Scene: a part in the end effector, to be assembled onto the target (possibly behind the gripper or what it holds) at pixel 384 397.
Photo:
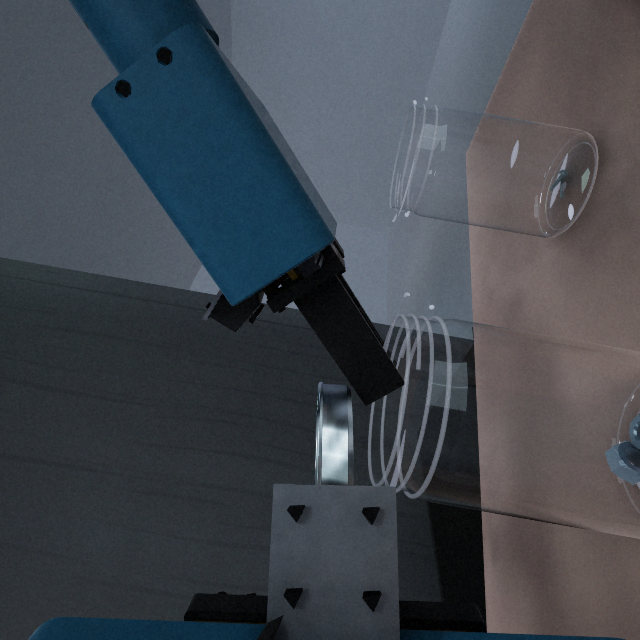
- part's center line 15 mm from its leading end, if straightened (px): [318, 465]
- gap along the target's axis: 9 mm

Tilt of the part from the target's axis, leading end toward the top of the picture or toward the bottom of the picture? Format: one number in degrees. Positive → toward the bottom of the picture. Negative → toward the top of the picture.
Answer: -9
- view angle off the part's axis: 88°

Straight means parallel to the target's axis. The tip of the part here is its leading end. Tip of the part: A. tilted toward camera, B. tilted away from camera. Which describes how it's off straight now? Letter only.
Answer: A

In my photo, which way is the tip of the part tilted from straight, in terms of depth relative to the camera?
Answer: Toward the camera
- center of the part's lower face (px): [349, 470]

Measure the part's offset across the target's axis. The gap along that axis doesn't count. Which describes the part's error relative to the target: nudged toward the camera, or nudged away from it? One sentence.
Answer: It's nudged away from the camera.
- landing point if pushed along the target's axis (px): [367, 473]
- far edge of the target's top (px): [371, 401]
